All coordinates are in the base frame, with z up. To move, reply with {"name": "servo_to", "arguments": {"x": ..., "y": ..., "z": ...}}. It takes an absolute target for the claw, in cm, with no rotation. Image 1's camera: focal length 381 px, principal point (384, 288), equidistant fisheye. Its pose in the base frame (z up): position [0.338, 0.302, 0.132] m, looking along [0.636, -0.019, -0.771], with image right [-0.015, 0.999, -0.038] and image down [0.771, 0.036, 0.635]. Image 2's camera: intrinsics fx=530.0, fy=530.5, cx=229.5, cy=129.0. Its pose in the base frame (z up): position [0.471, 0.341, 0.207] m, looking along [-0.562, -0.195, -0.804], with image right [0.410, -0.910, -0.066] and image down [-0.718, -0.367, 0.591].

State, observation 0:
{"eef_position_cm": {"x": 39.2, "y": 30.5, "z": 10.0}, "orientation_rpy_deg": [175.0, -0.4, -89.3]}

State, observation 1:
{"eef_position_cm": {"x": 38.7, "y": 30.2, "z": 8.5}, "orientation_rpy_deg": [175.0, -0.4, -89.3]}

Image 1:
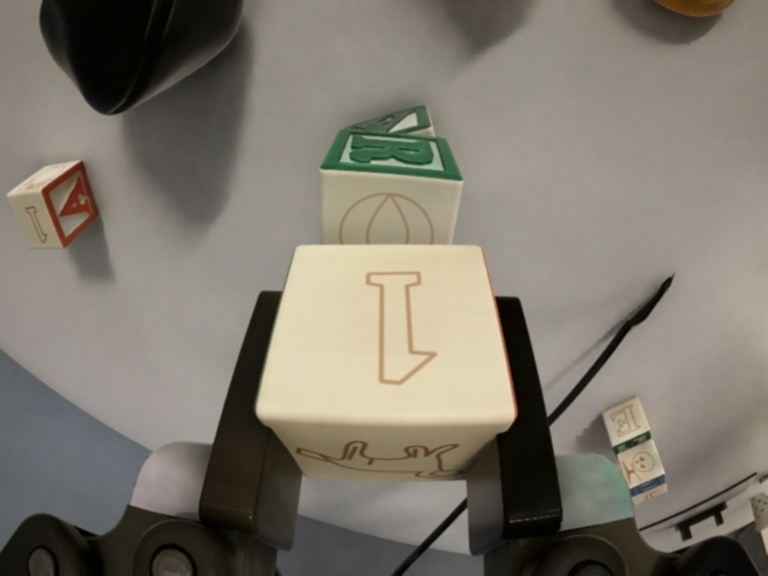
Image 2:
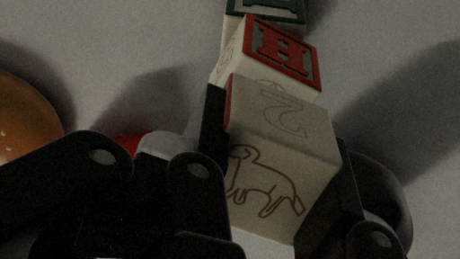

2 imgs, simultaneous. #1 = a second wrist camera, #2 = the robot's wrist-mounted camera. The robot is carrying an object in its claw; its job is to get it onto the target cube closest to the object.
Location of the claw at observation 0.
{"x": 39.2, "y": 30.5, "z": 10.0}
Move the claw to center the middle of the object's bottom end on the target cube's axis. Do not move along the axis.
{"name": "servo_to", "arguments": {"x": 38.4, "y": 30.1, "z": 8.5}}
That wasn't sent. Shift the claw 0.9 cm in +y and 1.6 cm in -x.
{"name": "servo_to", "arguments": {"x": 37.1, "y": 31.1, "z": 8.5}}
